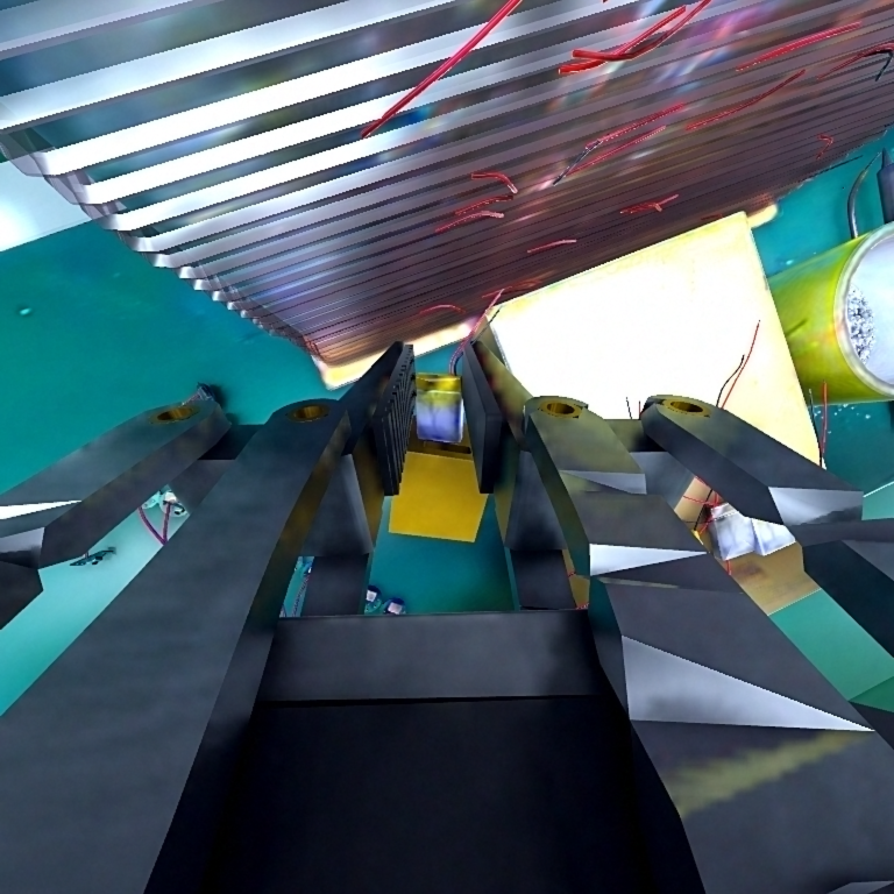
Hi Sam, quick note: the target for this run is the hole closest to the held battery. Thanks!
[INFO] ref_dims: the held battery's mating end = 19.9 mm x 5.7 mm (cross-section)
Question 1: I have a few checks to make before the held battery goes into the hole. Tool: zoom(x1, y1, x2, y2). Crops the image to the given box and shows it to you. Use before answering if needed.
zoom(300, 250, 540, 490)
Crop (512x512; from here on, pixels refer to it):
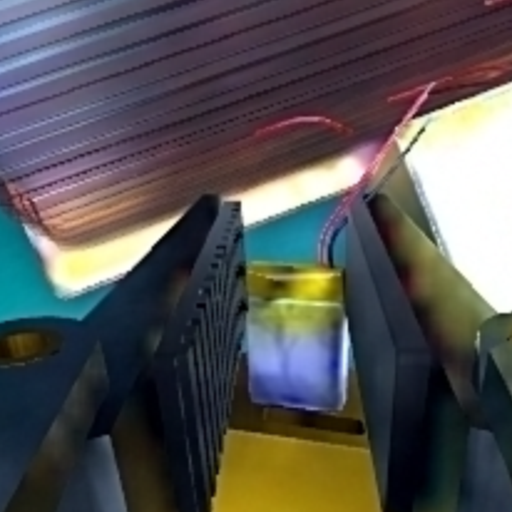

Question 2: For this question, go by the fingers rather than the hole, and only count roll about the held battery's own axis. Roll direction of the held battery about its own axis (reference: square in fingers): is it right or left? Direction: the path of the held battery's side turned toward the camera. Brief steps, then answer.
Across its leading end, its midline runs from [253, 398] to [344, 408]
Square in the fingers, that would run from [251, 404] to [345, 402]
So it's rolled about 15° left
Answer: Left

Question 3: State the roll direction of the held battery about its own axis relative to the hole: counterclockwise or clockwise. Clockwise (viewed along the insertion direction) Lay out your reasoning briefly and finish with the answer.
Across its leading end, its midline runs from [253, 398] to [344, 408]
Matched to the hole, that would run from [251, 404] to [345, 403]
So it's rolled about 14° clockwise
Answer: Clockwise

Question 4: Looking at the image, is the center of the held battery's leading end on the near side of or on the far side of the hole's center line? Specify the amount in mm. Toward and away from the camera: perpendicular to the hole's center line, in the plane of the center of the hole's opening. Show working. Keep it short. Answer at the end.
Leading end at [298, 403], hole at [314, 420]
Gap along the axis ≈ 1.7 mm
Pushed straight in, it lands at [296, 410]
Its miss has a component of 6.7 px to the far side
Scale that way ≈ 2.11 px/mm
Offset = 6.7 / 2.11 = 3.2 mm
Answer: Far side, 3.2 mm

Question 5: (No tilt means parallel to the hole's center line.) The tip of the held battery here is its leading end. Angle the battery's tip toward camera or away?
toward

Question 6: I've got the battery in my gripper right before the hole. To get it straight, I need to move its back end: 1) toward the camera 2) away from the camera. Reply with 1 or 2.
2

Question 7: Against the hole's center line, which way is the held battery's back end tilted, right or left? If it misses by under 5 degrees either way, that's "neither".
Left

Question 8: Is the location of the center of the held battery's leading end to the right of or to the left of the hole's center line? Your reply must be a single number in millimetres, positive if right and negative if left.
-4.0

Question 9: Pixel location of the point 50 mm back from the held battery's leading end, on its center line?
[292, 142]

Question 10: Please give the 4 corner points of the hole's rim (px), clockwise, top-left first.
[264, 405], [362, 420], [366, 436], [261, 421]

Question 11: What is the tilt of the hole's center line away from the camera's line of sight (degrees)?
63 degrees

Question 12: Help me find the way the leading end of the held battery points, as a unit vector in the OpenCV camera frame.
[0.01, 0.88, 0.48]

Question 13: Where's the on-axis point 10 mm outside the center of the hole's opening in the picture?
[322, 376]

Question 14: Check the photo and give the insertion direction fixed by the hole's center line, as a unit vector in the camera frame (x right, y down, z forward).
[-0.17, 0.88, 0.45]
